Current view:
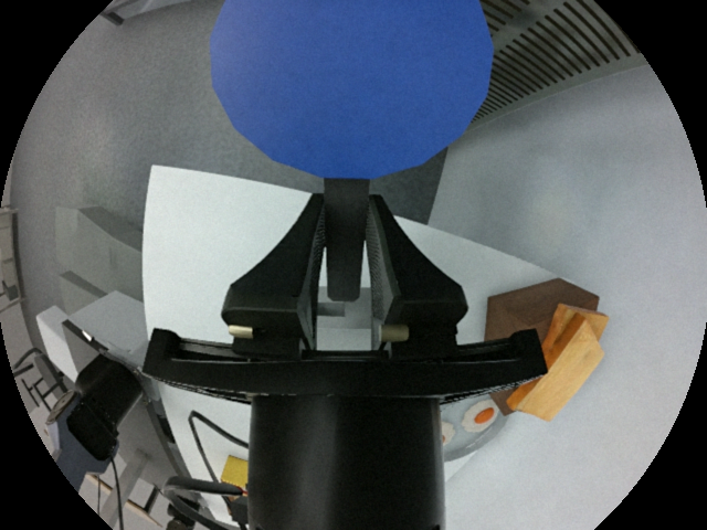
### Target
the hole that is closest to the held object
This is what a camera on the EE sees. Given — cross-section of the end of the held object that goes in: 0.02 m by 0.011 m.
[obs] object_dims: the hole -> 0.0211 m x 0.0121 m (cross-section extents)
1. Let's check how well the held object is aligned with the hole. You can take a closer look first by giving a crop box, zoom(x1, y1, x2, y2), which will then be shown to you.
zoom(260, 210, 400, 350)
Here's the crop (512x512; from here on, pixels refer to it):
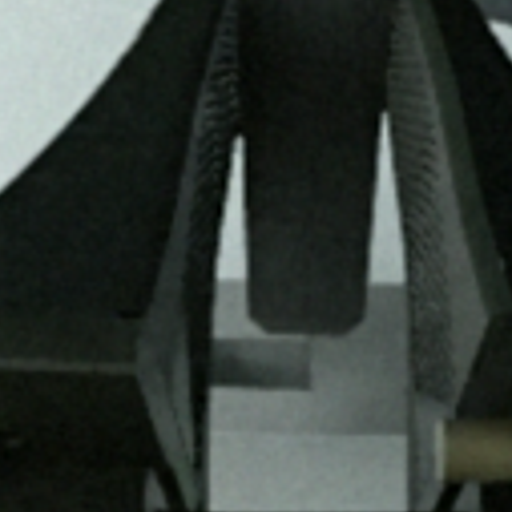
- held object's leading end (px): (306, 326)
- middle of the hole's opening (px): (260, 363)
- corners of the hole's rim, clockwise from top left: (208, 336), (315, 339), (315, 390), (204, 387)
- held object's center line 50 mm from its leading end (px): (311, 93)
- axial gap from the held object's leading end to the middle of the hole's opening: 15 mm
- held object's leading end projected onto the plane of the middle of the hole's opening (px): (303, 373)
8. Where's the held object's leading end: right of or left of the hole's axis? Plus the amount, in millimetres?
right, 8 mm
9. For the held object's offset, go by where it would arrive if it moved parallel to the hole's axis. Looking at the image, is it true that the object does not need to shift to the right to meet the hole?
Yes
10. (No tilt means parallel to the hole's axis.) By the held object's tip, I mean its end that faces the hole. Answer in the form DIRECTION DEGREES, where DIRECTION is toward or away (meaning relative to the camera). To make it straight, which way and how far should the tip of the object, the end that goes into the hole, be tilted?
away 4
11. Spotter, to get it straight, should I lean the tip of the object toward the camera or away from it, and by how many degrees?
Away from the camera, 4°
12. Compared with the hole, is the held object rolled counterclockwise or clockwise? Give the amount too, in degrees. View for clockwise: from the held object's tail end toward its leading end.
0 degrees
